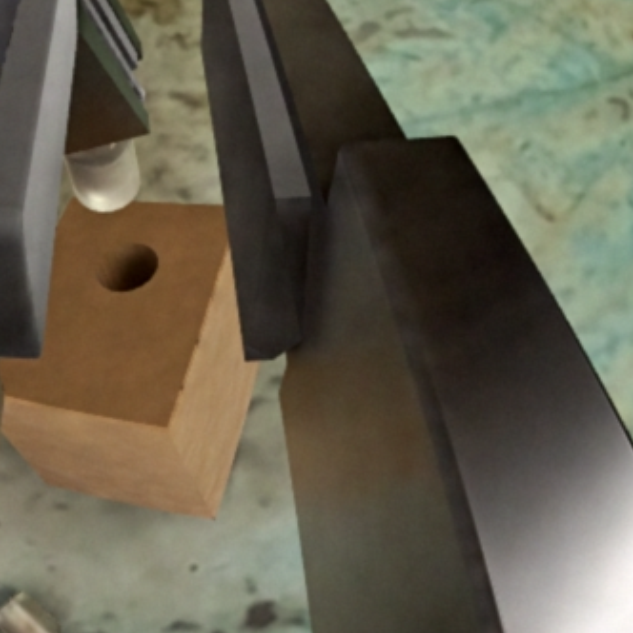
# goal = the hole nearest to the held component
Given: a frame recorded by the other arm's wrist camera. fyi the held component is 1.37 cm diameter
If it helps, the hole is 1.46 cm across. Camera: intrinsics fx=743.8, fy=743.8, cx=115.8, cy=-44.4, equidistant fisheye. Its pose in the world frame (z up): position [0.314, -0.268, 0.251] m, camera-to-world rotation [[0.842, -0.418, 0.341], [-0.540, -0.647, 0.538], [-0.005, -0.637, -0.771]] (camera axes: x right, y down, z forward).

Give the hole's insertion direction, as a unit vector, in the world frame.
[0.00, -0.48, -0.87]
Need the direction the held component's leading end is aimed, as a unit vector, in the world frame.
[0.02, -0.19, -0.98]
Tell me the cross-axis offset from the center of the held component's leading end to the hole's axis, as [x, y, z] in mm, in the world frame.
[-2.9, -0.2, 0.1]
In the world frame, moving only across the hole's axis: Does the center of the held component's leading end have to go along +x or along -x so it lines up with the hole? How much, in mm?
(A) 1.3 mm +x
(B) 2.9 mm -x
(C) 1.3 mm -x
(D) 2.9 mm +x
B
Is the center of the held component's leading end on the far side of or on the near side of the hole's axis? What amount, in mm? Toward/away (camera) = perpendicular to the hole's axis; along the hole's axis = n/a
0.9 mm to the far side
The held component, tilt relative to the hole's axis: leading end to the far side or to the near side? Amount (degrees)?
18 degrees to the far side
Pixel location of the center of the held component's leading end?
(106, 183)
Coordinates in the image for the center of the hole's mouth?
(126, 267)
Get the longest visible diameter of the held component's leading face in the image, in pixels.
67
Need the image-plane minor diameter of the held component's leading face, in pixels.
56
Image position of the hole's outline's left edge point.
(96, 278)
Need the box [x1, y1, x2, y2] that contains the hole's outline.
[95, 243, 158, 292]
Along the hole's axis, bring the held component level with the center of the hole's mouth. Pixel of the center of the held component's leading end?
(137, 260)
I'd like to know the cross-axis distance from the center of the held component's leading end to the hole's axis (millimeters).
2.9
